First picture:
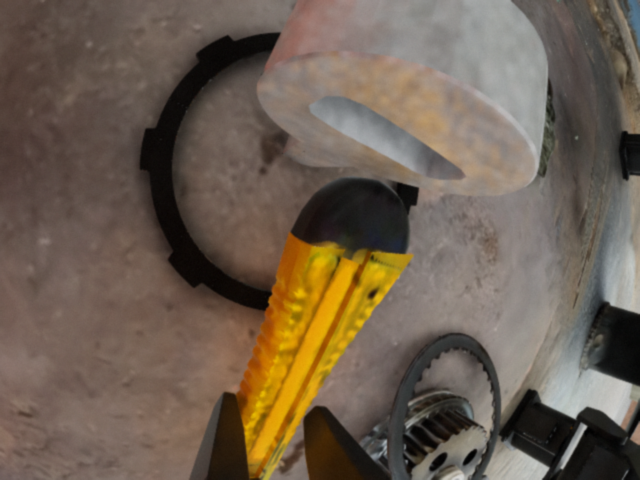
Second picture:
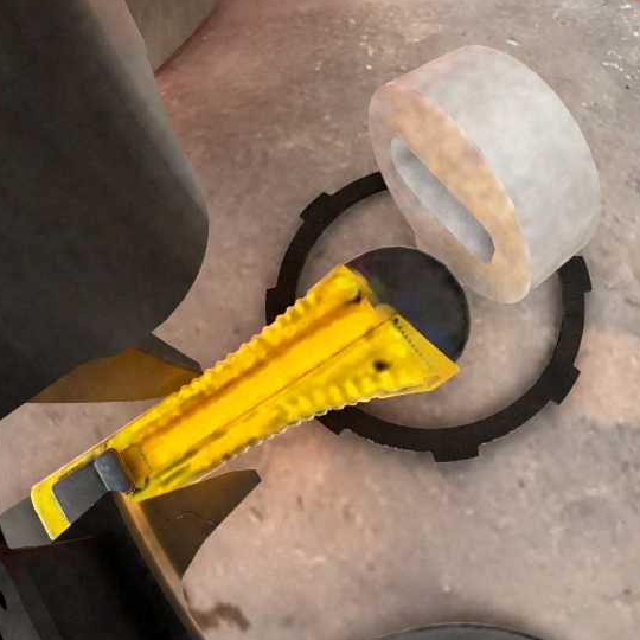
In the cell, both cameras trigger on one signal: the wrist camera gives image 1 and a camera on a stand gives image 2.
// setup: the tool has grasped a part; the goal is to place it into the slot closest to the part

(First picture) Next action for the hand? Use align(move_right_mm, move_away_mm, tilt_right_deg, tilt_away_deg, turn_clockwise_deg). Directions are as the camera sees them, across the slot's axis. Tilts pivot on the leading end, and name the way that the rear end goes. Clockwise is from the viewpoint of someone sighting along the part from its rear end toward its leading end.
align(-0.3, -24.5, 6, -1, 0)
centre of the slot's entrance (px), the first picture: [392, 144]
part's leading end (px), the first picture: [381, 184]
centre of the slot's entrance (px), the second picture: [439, 201]
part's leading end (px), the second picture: [455, 279]
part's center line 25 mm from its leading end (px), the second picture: [384, 327]
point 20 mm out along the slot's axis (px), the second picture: [378, 241]
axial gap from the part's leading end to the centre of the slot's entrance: 4.5 mm
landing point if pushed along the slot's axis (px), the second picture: [467, 270]
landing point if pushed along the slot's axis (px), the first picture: [385, 170]
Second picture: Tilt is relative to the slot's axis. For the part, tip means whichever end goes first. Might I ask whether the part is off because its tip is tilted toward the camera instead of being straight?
Yes
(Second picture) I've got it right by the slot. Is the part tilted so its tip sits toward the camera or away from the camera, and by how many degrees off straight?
Tip toward the camera, 5°
